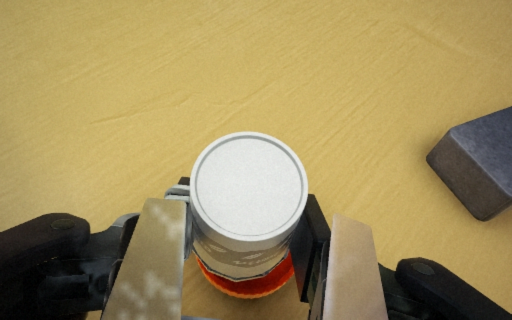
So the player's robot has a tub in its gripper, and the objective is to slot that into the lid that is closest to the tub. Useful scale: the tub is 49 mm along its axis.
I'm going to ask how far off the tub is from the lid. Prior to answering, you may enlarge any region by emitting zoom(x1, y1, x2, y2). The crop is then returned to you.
zoom(110, 50, 380, 320)
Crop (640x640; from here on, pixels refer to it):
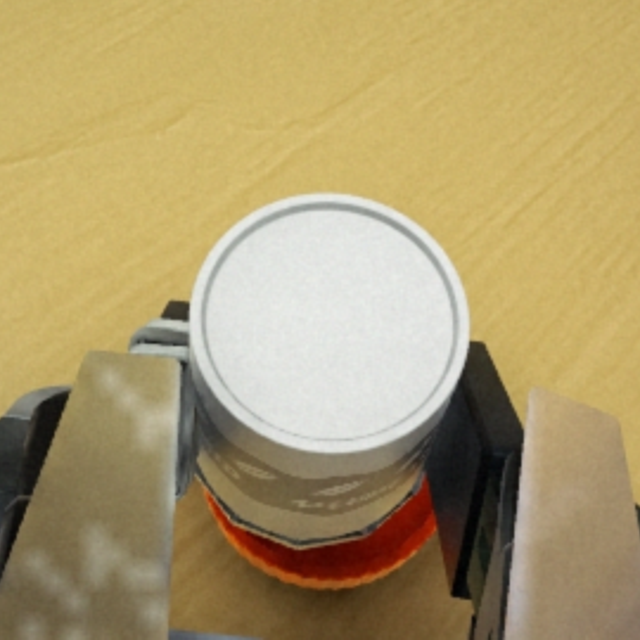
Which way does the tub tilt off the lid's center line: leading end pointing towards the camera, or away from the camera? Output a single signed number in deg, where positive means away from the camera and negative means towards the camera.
8
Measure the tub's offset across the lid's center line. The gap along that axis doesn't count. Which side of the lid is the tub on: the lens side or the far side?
the lens side
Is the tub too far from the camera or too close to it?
Too close to the camera, by 2.2 mm.
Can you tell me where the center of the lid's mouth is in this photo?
[330, 445]
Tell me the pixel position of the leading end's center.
[311, 418]
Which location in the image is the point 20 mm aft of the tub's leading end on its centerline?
[317, 384]
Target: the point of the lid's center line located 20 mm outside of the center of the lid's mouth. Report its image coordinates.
[339, 401]
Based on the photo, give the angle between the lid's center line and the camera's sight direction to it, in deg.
23
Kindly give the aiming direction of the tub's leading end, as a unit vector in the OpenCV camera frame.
[-0.09, 0.45, 0.89]
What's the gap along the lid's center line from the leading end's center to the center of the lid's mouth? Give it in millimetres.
15.4 mm
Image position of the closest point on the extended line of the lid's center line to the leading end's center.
[337, 412]
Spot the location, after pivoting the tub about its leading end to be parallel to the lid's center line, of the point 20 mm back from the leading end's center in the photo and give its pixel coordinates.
[319, 367]
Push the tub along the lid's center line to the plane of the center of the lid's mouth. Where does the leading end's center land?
[305, 451]
